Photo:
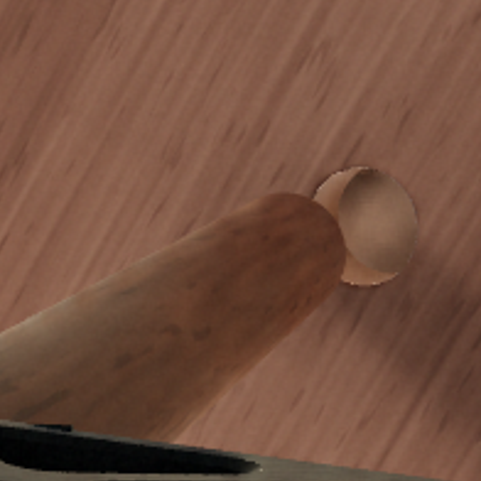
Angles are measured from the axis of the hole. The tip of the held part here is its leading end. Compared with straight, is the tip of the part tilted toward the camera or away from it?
The tip is tilted 12° away from the camera.
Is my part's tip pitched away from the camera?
Yes.
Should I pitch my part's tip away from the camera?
No.
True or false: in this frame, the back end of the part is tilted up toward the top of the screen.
False
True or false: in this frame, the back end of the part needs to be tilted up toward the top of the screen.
True
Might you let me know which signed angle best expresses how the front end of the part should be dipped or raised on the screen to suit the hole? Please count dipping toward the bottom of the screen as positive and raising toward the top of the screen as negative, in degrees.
+4°
